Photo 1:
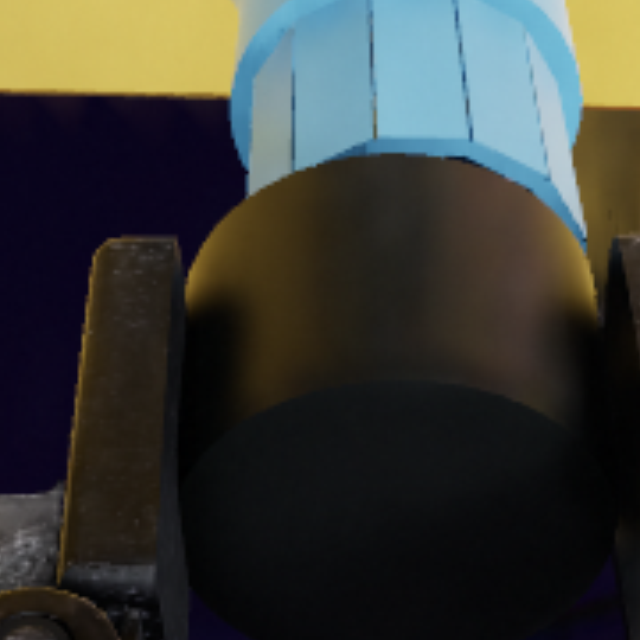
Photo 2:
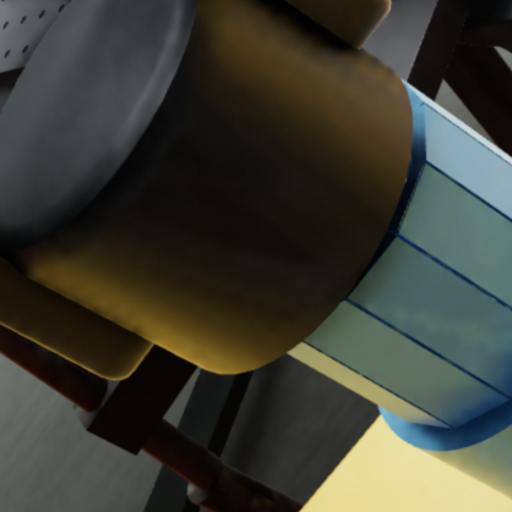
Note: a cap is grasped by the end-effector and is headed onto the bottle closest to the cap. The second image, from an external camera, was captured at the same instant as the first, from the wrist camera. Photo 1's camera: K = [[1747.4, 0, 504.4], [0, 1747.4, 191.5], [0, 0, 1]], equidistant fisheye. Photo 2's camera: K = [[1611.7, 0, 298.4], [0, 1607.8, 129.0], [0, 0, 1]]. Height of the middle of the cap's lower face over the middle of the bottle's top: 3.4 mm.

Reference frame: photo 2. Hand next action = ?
Move the cap 3 mm toward the top of the picture and 1 mm to the far side. Then slide it straight on.
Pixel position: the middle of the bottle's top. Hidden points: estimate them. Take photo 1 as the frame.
(415, 274)
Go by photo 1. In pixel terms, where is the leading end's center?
(389, 315)
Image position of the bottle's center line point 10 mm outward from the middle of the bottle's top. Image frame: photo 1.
(421, 349)
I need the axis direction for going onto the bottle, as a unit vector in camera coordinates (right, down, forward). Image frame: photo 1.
[-0.09, -0.62, 0.78]
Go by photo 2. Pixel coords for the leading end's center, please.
(288, 211)
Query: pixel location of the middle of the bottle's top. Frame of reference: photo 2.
(319, 199)
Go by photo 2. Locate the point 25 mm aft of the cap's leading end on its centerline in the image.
(102, 96)
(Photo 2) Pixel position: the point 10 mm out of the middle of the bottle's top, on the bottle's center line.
(251, 156)
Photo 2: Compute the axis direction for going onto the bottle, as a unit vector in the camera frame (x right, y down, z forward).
[0.72, 0.48, 0.49]
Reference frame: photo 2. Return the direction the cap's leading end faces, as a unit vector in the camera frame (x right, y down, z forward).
[0.73, 0.48, 0.49]
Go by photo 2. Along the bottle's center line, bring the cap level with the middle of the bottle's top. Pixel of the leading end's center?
(311, 225)
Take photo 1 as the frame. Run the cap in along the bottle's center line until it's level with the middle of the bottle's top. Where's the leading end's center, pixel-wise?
(388, 291)
